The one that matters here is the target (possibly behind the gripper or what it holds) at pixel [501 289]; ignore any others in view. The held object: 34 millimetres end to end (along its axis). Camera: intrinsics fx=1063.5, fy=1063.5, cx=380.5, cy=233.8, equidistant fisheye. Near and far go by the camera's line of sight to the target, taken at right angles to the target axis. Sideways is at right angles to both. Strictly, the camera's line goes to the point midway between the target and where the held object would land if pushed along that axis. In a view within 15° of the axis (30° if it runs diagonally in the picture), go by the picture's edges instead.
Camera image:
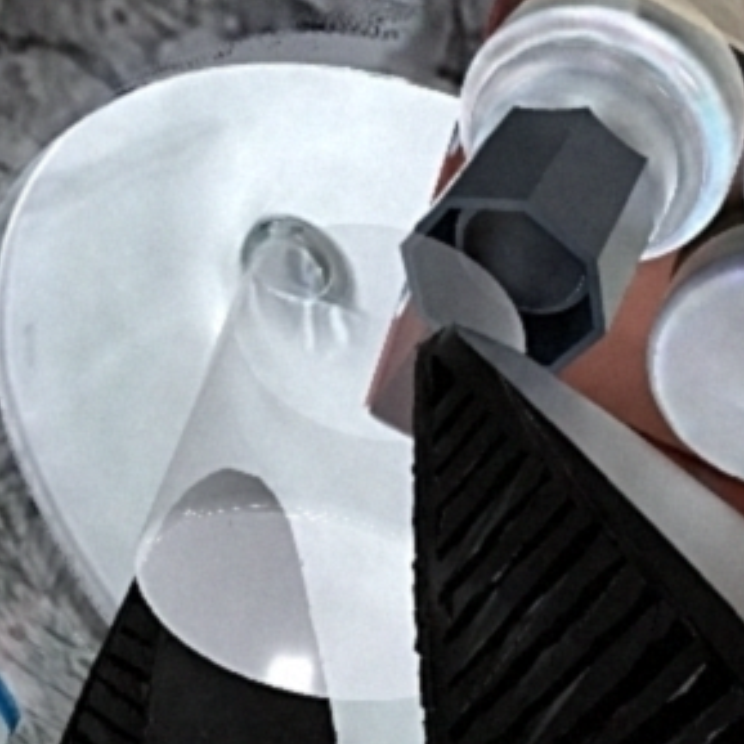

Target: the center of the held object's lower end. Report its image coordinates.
(376, 342)

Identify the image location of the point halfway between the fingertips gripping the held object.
(341, 411)

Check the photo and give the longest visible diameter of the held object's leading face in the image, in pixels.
296

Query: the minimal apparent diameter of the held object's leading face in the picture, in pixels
210

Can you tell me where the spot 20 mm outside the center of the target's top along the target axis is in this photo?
(431, 400)

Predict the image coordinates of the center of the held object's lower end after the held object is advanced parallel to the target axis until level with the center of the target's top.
(436, 260)
